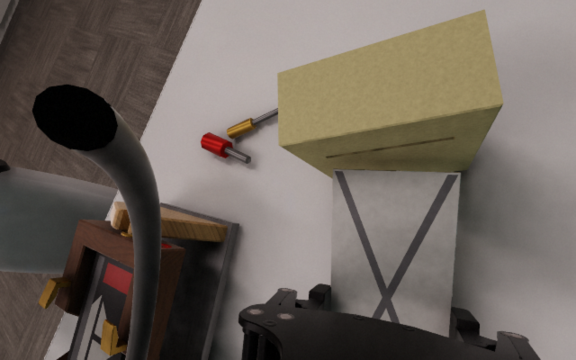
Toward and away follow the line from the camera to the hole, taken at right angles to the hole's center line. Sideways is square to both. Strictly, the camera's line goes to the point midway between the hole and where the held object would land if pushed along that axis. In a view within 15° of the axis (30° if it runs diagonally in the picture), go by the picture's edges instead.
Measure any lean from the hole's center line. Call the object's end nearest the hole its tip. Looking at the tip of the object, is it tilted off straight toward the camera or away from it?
Toward
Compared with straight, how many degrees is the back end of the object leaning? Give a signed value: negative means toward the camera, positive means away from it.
+17.5°
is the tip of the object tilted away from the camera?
no
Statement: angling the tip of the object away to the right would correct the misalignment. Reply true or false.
false
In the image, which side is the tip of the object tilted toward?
Right
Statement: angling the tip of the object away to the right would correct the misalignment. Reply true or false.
false
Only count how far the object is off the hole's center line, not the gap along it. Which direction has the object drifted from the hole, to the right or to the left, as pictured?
It has drifted to the right.
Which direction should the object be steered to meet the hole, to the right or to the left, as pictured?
It should be steered to the left.
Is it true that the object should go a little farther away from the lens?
No
